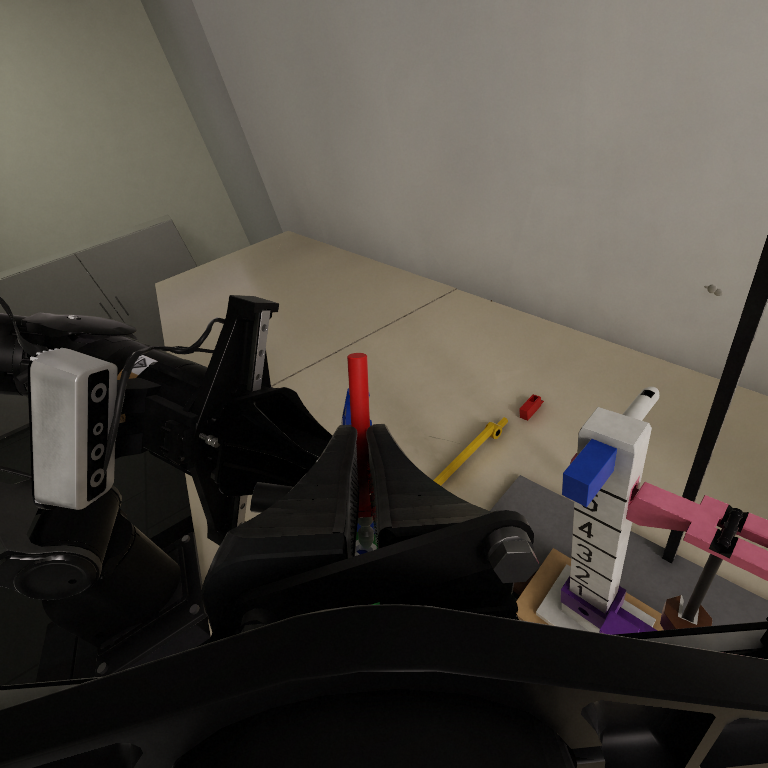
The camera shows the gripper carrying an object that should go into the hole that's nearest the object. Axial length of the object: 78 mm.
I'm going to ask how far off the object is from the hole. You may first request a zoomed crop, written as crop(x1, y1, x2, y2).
crop(320, 480, 420, 580)
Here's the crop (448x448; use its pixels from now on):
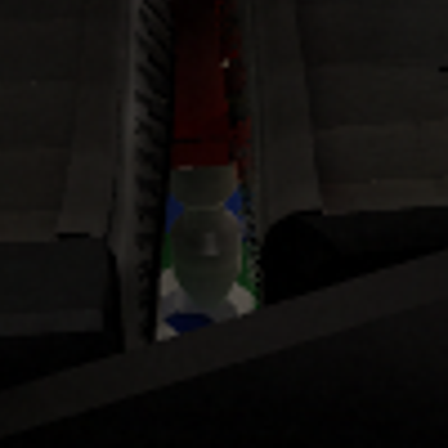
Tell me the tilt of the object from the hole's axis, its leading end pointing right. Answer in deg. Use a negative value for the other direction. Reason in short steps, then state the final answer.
Leading end at (208, 298)
20 mm back along its center line: (199, 110)
If it were straight, that would be at (256, 109)
The difference has a component of 55.2 px left
At about 11.99 px/mm, that's 55.2 / 11.99 = 4.6 mm
Its back end leans asin(4.6 / 20) = 13° that way, so its leading end points right
=> 13
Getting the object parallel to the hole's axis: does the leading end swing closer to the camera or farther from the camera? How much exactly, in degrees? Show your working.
If it were straight, the object would be seen about 49° from end-on
It's seen about 46° from end-on
Its back end leans 49 - 46 = 3° closer to the camera, so its leading end points farther from the camera
=> closer, 3°
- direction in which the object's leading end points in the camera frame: [0.02, 0.93, 0.36]
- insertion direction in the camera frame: [-0.22, 0.92, 0.32]
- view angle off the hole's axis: 48°
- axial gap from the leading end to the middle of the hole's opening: 1.9 mm
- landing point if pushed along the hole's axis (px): (204, 315)
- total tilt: 14°
